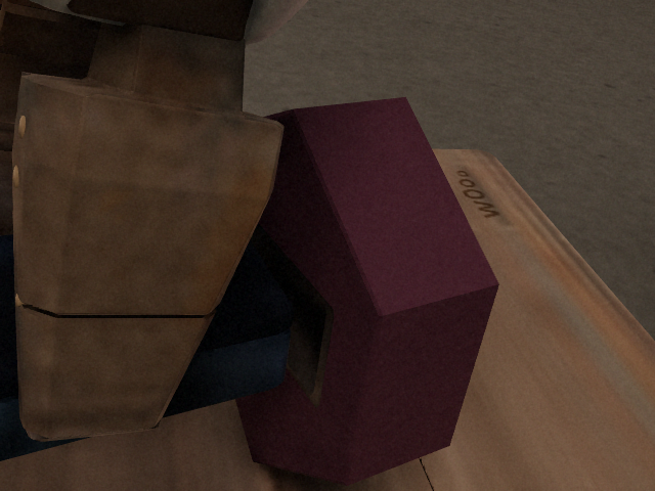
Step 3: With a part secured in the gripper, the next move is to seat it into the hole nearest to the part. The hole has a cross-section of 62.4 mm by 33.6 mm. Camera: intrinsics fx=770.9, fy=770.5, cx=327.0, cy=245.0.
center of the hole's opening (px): (270,293)
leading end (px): (256,288)
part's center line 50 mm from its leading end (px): (92,319)
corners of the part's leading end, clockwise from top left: (228,201), (298,309), (287,384), (223,272)
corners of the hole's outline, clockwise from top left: (232,199), (327,308), (312,397), (227,281)
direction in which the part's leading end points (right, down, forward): [0.89, -0.15, 0.43]
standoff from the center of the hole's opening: 4 mm
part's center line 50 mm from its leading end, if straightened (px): (95,325)
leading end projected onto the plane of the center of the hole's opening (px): (268,286)
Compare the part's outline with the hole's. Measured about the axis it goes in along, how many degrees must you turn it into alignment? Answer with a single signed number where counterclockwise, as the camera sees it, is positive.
+2 degrees
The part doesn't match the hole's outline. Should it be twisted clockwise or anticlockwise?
anticlockwise
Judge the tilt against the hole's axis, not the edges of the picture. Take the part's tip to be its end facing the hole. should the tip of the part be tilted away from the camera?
yes
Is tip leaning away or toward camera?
toward
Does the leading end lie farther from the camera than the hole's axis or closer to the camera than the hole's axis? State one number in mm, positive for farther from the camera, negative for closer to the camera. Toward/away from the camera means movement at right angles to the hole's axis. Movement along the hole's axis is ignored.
0
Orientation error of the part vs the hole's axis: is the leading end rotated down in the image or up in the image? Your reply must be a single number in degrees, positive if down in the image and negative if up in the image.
2
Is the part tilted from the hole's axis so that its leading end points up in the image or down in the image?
down
